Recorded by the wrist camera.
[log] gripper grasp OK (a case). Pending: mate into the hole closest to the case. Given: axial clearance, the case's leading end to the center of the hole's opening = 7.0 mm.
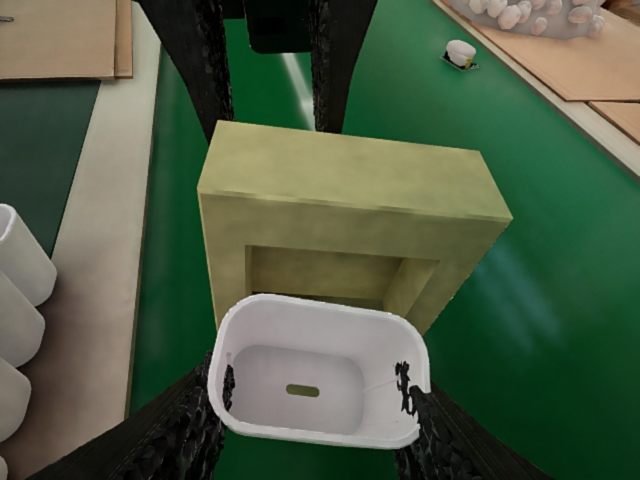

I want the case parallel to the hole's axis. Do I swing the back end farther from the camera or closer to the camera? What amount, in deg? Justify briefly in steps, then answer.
If it were straight, the case would be seen about 62° from end-on
It's seen about 74° from end-on
Its back end leans 74 - 62 = 12° farther from the camera, so its leading end points closer to the camera
Final answer: Closer, 12°
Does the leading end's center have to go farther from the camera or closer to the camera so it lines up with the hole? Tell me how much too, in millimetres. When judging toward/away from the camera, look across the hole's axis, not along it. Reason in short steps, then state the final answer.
Leading end at (314, 328), hole at (330, 302)
Gap along the axis ≈ 7.0 mm
Pushed straight in, it lands at (314, 305)
Its miss has a component of 2.9 px farther from the camera
Scale that way ≈ 1.89 px/mm
Offset = 2.9 / 1.89 = 1.5 mm
Final answer: Closer, 1.5 mm
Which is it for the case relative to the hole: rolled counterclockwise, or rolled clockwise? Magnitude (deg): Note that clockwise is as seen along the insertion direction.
Clockwise, 3°
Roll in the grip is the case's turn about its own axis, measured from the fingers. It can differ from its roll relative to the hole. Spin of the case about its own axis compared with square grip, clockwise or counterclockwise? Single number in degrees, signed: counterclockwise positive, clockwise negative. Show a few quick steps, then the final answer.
Across its leading end, its midline runs from (247, 318) to (378, 337)
Square in the fingers, that would run from (248, 321) to (381, 335)
So it's rolled about 9° clockwise
Final answer: -9
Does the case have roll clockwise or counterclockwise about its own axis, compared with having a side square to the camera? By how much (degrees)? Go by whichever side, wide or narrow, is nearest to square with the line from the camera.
Clockwise, 9°
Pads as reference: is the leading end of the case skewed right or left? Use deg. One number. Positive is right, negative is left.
3
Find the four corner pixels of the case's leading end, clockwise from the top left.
(249, 289), (409, 315), (357, 353), (245, 337)
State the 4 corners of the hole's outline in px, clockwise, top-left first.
(244, 244), (440, 260), (389, 341), (245, 334)
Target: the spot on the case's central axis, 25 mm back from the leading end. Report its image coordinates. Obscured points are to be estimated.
(303, 433)
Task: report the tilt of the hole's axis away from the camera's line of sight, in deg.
59°
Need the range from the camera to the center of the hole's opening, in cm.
10.3 cm
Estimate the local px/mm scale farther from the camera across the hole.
1.9
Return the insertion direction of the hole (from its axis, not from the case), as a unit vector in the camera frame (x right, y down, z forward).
[-0.02, -0.75, 0.66]
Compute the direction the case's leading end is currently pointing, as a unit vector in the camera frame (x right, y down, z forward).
[0.10, -0.87, 0.49]
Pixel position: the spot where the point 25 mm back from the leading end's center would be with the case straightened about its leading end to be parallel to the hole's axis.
(315, 430)
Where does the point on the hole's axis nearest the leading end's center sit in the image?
(331, 324)
